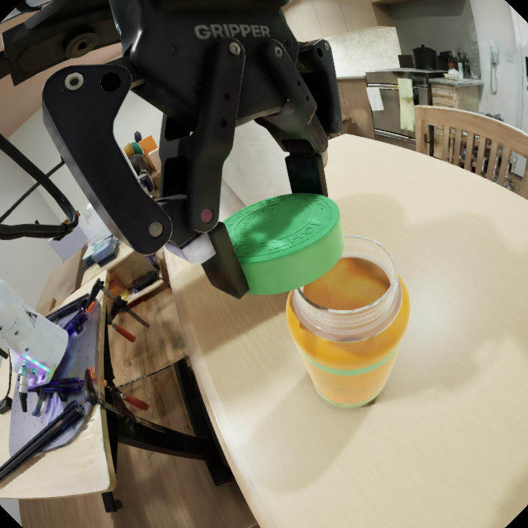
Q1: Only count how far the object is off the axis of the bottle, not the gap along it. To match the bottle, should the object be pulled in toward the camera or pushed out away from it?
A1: Pulled in
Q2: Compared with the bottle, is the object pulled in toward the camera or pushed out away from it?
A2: Pushed out
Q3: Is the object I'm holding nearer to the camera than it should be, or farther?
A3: It's farther than it should be.
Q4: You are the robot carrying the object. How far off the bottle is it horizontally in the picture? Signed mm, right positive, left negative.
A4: -33.4 mm
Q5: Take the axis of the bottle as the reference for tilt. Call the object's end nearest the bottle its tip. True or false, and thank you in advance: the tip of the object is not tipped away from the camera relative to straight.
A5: True
